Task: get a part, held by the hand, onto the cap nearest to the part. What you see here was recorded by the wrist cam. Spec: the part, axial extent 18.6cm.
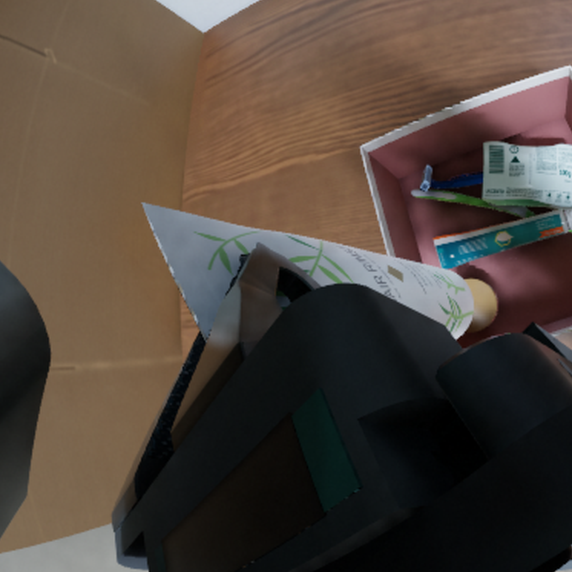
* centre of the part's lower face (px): [438, 306]
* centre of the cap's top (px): [470, 305]
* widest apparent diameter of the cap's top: 54 px
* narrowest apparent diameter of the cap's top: 52 px
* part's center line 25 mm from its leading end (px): [424, 306]
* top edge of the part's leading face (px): [437, 269]
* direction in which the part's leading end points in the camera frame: [0.47, 0.12, 0.88]
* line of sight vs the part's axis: 18°
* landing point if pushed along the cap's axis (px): [463, 306]

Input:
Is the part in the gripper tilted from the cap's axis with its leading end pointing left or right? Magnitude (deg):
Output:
4° right

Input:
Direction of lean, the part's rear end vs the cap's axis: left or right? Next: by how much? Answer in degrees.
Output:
4° left

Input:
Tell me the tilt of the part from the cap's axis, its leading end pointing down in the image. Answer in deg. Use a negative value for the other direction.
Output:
0

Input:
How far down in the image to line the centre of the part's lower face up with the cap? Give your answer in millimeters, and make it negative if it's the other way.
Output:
-1

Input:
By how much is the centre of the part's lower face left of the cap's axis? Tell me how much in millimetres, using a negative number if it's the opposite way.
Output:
6

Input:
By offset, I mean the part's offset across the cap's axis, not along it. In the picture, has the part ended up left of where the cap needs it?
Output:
Yes
